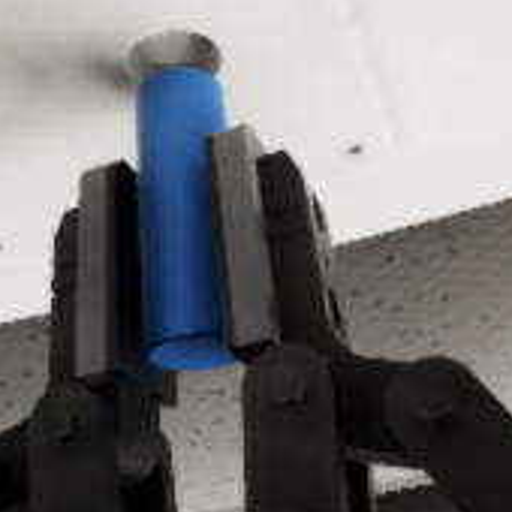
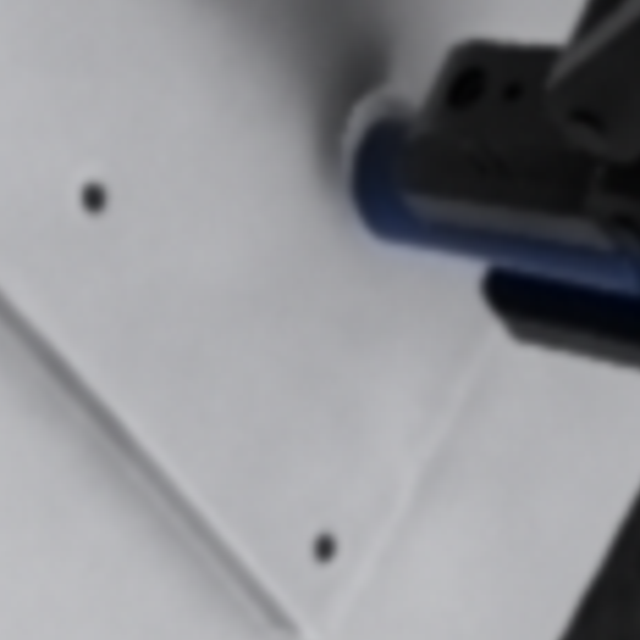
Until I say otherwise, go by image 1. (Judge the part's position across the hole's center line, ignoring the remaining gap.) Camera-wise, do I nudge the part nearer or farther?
nearer
